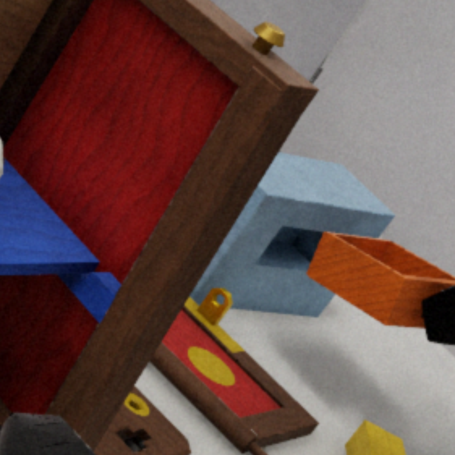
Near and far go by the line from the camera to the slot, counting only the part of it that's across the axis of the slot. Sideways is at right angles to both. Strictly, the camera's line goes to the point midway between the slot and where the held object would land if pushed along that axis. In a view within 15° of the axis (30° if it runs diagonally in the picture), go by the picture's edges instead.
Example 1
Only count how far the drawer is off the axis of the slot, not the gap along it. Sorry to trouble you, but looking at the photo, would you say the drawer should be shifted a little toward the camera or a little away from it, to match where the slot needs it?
away

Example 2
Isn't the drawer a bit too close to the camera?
Yes

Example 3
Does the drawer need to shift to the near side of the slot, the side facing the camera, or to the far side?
far

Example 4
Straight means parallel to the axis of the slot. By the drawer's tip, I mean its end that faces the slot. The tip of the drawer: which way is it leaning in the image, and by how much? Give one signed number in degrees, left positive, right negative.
13°

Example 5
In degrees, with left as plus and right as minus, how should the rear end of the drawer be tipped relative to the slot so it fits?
+13°

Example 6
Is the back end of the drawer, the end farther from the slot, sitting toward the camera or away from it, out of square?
Toward the camera

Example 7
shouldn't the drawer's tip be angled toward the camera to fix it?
yes

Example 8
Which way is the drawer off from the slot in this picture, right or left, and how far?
Right, 14.7 mm

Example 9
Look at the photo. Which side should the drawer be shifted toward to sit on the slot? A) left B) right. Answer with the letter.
A
